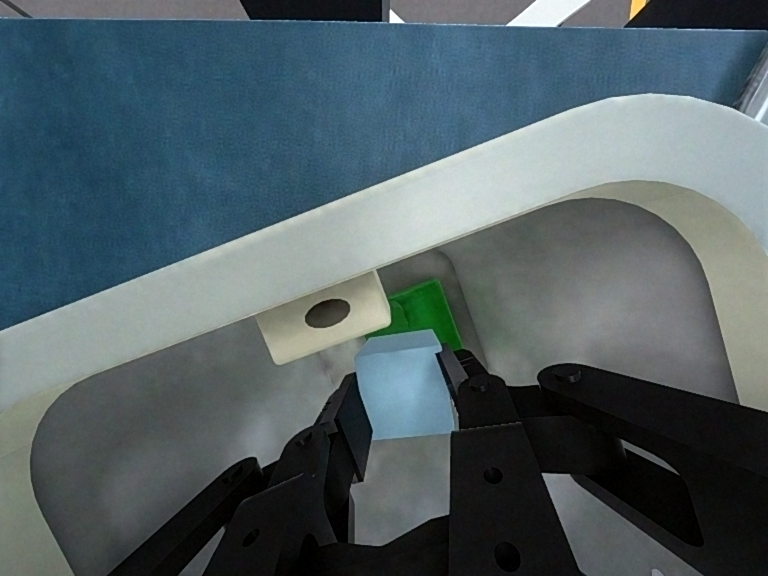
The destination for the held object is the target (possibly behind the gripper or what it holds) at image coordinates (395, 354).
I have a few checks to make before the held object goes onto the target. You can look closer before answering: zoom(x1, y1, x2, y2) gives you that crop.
zoom(310, 240, 500, 430)
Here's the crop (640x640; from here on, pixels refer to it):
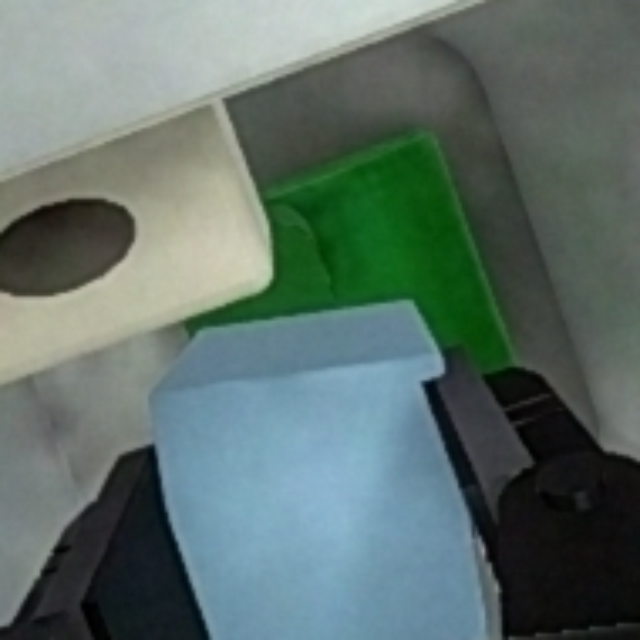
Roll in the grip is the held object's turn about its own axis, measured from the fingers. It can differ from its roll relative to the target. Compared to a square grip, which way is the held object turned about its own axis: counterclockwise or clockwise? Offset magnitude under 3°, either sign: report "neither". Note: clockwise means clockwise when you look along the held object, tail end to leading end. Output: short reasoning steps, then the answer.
Across its leading end, its midline runs from (214, 432) to (430, 405)
Square in the fingers, that would run from (219, 451) to (425, 384)
So it's rolled about 11° clockwise
Answer: clockwise
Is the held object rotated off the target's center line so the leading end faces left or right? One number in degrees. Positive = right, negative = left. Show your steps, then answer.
Leading end at (320, 418)
30 mm back along its center line: (316, 494)
If it were straight, that would be at (338, 513)
The difference has a component of 19.4 px left
At about 7.79 px/mm, that's 19.4 / 7.79 = 2.5 mm
Its tail end leans asin(2.5 / 30) = 5° that way, so its leading end points right
Answer: 5
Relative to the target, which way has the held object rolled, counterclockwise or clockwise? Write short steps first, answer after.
Across its leading end, its midline runs from (214, 432) to (430, 405)
Matched to the target, that would run from (219, 452) to (424, 383)
So it's rolled about 11° clockwise
Answer: clockwise
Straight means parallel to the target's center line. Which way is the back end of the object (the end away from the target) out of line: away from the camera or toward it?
Toward it
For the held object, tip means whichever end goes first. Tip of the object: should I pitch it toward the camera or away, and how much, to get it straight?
Toward, 5°
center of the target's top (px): (288, 384)
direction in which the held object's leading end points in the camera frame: [0.11, -0.01, 0.99]
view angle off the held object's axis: 18°
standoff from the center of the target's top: 17.1 mm
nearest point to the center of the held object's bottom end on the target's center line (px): (291, 421)
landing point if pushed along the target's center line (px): (313, 381)
